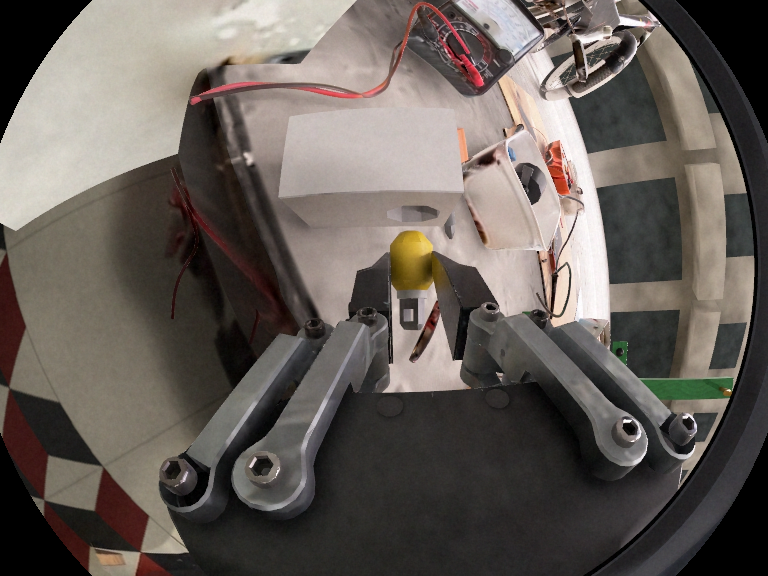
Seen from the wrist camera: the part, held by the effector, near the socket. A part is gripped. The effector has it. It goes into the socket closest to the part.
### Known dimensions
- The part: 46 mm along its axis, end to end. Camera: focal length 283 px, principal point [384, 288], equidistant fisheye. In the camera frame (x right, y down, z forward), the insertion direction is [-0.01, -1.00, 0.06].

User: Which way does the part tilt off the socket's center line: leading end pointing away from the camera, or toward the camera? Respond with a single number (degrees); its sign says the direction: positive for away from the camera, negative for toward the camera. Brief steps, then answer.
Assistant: If it were straight, the part would be seen about 76° from end-on
It's seen about 75° from end-on
Its back end leans 76 - 75 = 1° toward the camera, so its leading end points away from the camera
Answer: 1
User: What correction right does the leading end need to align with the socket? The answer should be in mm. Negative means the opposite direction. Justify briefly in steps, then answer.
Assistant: Leading end at [410, 233], socket at [413, 214]
Gap along the axis ≈ 9.0 mm
Pushed straight in, it lands at [410, 215]
Its miss has a component of 3.2 px left
Scale that way ≈ 2.05 px/mm
Offset = 3.2 / 2.05 = 1.6 mm
Answer: 1.6
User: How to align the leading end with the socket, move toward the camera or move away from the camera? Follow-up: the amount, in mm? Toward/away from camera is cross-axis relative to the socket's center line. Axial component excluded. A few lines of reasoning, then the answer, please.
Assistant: Leading end at [410, 233], socket at [413, 214]
Gap along the axis ≈ 9.0 mm
Pushed straight in, it lands at [410, 215]
Its miss has a component of 1.0 px away from the camera
Scale that way ≈ 0.63 px/mm
Offset = 1.0 / 0.63 = 1.6 mm
Answer: 1.6 mm toward
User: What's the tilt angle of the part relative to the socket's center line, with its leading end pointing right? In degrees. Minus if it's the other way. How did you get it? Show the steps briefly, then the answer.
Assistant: Leading end at [410, 233]
30 mm back along its center line: [411, 295]
If it were straight, that would be at [411, 295]
The difference has a component of 0.1 px right
At about 2.12 px/mm, that's 0.1 / 2.12 = 0.0 mm
Its back end leans asin(0.0 / 30) = 0° that way
Answer: 0
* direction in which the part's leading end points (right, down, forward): [-0.01, -1.00, 0.07]
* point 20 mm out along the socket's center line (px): [414, 254]
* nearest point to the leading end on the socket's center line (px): [413, 232]
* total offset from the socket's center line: 2.2 mm
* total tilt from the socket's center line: 1°
